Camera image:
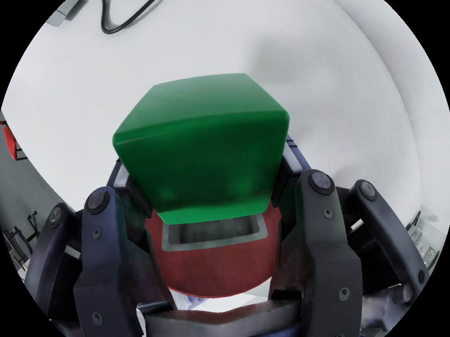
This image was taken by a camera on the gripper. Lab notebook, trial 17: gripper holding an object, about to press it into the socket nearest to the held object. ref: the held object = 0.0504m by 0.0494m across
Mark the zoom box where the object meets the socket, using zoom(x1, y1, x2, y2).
zoom(50, 30, 330, 310)
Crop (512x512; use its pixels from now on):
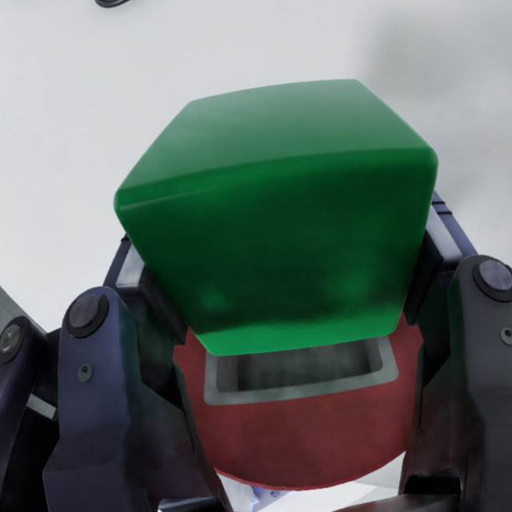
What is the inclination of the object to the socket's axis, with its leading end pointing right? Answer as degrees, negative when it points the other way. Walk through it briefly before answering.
Leading end at (295, 276)
50 mm back along its center line: (269, 111)
If it were straight, that would be at (267, 112)
The difference has a component of 2.3 px right
At about 5.05 px/mm, that's 2.3 / 5.05 = 0.5 mm
Its back end leans asin(0.5 / 50) = 1° that way, so its leading end points left
=> -1
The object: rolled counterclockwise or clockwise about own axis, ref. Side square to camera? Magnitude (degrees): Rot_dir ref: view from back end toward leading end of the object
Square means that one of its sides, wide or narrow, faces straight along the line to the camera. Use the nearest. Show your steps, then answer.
Across its leading end, its midline runs from (218, 285) to (374, 265)
Square to the camera, that would run from (217, 289) to (373, 262)
So it's rolled about 4° clockwise
=> Clockwise, 4 degrees
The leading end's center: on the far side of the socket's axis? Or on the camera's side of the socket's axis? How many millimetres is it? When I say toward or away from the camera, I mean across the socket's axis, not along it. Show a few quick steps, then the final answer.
Leading end at (295, 276), socket at (291, 312)
Gap along the axis ≈ 13.8 mm
Pushed straight in, it lands at (300, 302)
Its miss has a component of 8.0 px away from the camera
Scale that way ≈ 2.44 px/mm
Offset = 8.0 / 2.44 = 3.3 mm
=> Far side, 3.3 mm
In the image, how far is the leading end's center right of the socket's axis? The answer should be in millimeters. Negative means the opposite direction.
3.9
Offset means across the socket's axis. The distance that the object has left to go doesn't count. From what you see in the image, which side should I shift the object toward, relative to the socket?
The left
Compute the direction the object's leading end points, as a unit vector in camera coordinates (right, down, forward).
[0.05, 0.70, 0.71]
